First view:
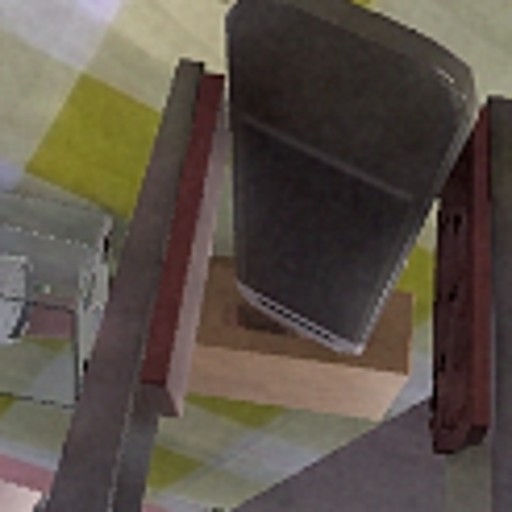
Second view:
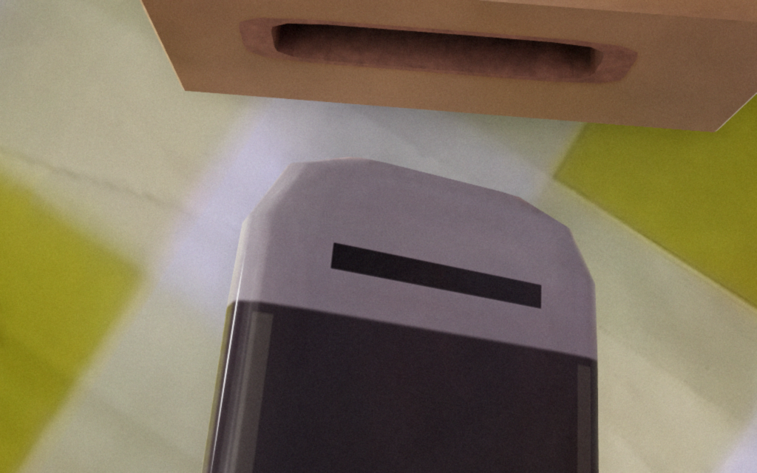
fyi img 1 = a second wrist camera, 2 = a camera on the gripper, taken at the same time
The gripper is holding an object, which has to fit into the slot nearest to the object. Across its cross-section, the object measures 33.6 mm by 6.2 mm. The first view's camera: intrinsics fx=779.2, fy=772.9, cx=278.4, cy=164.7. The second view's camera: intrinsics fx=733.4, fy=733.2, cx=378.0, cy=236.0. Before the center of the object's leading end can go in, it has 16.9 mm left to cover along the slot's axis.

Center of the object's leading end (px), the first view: (299, 321)
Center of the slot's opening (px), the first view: (299, 323)
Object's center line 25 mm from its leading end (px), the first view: (305, 287)
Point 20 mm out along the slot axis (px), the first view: (303, 297)
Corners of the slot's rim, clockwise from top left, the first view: (237, 302), (364, 320), (362, 345), (233, 327)
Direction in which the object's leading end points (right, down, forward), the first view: [-0.03, 0.47, 0.88]
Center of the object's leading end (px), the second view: (433, 184)
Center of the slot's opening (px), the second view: (436, 52)
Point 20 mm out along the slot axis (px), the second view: (425, 232)
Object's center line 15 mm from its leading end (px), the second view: (423, 346)
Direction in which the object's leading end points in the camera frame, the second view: [0.09, -0.94, 0.32]
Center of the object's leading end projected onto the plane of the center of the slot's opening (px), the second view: (443, 24)
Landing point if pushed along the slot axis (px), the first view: (296, 341)

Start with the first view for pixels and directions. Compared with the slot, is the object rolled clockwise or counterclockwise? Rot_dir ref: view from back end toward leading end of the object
Clockwise

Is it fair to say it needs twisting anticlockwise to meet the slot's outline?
Yes

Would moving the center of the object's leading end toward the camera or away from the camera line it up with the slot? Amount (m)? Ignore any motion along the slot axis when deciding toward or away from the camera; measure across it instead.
0.0050 m away

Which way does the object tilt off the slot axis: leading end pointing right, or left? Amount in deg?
1 degree left

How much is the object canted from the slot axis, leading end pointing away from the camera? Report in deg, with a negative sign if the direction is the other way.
1

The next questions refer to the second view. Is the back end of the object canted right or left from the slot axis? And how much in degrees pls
0 degrees

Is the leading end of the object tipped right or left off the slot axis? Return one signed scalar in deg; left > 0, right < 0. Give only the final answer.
0
